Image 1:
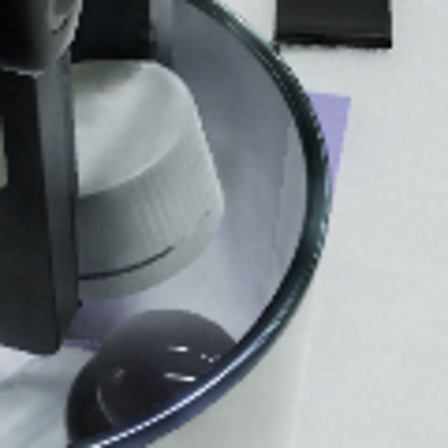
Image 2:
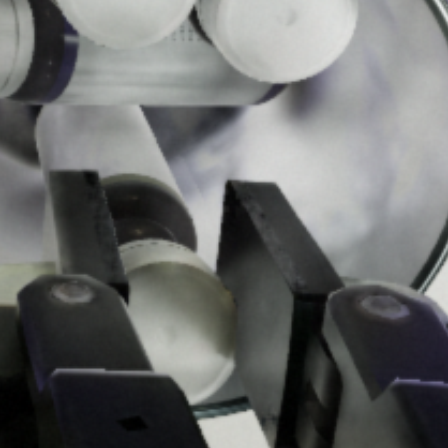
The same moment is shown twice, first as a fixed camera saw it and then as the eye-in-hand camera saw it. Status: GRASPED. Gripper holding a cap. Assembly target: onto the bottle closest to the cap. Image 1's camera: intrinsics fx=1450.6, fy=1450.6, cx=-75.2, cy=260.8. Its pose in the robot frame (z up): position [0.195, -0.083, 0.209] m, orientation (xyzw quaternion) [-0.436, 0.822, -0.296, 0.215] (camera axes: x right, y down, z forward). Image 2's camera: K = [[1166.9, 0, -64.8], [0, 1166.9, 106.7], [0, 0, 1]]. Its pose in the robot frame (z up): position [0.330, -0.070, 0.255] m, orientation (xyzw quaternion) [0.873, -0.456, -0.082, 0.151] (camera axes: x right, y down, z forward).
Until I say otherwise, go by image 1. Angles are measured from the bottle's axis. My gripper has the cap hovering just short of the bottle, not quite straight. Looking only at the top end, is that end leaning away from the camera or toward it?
Away from the camera.
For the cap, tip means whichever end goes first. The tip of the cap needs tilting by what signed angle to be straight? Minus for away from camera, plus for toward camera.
-4°
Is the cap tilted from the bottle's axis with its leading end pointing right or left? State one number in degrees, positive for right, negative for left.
14
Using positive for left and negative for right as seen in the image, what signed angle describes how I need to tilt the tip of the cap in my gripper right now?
14°
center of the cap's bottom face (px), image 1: (116, 225)
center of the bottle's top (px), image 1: (169, 363)
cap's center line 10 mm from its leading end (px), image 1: (90, 150)
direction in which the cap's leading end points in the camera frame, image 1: [0.33, 0.70, 0.63]
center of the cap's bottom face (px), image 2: (150, 310)
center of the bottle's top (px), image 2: (137, 273)
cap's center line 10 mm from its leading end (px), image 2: (162, 329)
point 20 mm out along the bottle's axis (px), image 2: (158, 335)
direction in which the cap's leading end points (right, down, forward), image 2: [0.02, -0.09, 1.00]
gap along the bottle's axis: 22 mm
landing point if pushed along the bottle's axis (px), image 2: (127, 243)
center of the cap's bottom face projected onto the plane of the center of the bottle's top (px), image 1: (116, 363)
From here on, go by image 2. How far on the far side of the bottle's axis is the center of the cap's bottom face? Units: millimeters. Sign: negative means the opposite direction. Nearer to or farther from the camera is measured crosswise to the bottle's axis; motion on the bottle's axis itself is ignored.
-6
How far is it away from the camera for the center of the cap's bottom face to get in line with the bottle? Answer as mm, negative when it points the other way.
6
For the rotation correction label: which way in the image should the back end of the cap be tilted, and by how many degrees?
Left, 4°
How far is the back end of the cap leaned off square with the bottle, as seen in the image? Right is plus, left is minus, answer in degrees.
4°
